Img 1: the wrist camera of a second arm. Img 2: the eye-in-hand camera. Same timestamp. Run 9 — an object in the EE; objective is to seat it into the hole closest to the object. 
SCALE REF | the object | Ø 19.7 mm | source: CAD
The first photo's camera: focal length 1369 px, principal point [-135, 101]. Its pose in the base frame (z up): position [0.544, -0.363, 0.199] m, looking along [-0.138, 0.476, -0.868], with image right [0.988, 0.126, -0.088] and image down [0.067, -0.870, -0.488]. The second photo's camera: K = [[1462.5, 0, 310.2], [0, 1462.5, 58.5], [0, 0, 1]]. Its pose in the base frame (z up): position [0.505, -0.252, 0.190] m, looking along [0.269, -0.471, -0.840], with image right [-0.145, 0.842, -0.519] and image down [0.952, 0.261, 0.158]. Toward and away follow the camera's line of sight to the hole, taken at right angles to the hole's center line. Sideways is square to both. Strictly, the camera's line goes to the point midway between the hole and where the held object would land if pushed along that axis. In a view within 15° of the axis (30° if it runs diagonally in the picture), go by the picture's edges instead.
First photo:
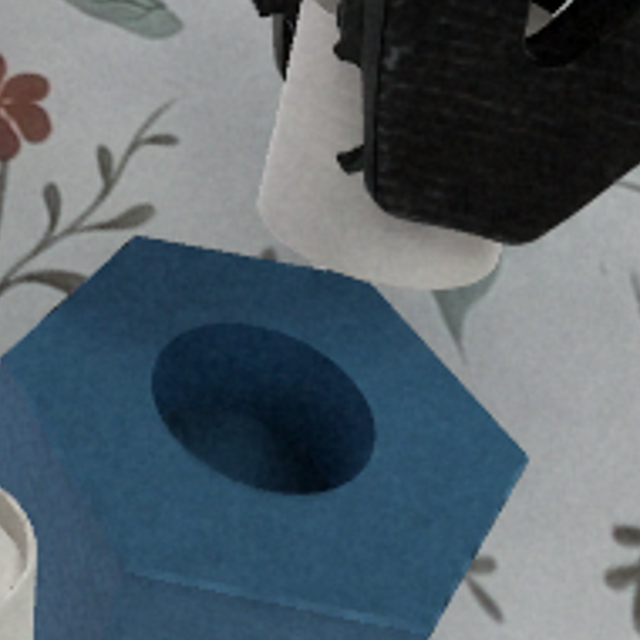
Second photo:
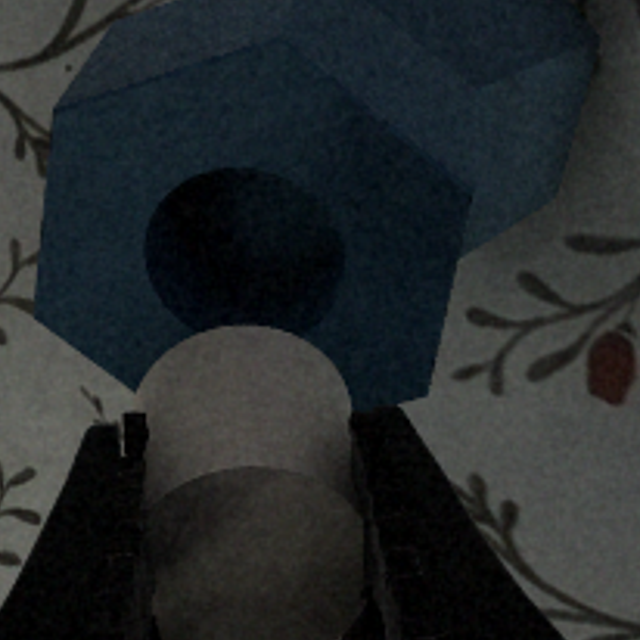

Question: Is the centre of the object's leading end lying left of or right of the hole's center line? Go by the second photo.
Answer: Right
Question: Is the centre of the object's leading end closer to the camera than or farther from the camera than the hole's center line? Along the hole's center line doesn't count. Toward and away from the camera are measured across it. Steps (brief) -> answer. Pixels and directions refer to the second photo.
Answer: The second photo: leading end at [242, 420], hole at [243, 259]
The first photo: leading end at [374, 227], hole at [262, 403]
Let g be the gap along the axis, d the offset away from the second photo's camera, and s the offset to the right in the second photo
s ≈ 4.1 mm
In the second photo it looks 13.7 mm out along the axis: 0.51 g + 0.86 d - 0.02 s = 13.7
In the first photo it looks 17.6 mm out along the axis: 0.72 g + 0.14 d + 0.68 s = 17.6
Solving: g = 19.7 mm, d = 4.3 mm
Answer: Farther
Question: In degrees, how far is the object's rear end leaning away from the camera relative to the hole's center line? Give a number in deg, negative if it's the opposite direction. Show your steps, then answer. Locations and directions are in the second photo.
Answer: If it were straight, the object would be seen about 37° from end-on
It's seen about 34° from end-on
Its rear end leans 37 - 34 = 3° closer to the camera, so its leading end points farther from the camera
Answer: -3
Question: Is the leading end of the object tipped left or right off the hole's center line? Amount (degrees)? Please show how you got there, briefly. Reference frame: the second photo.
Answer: Leading end at [242, 420]
20 mm back along its center line: [249, 570]
If it were straight, that would be at [201, 573]
The difference has a component of 44.6 px right
At about 12.96 px/mm, that's 44.6 / 12.96 = 3.4 mm
Its rear end leans asin(3.4 / 20) = 10° that way, so its leading end points left
Answer: Left, 10°
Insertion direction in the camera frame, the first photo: [-0.09, 0.81, 0.58]
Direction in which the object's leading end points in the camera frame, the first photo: [-0.07, 0.90, 0.43]
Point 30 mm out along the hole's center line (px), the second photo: [187, 439]
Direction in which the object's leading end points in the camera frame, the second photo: [-0.07, -0.35, 0.94]
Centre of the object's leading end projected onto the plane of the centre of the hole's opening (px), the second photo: [272, 305]
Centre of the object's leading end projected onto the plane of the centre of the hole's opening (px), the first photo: [309, 384]
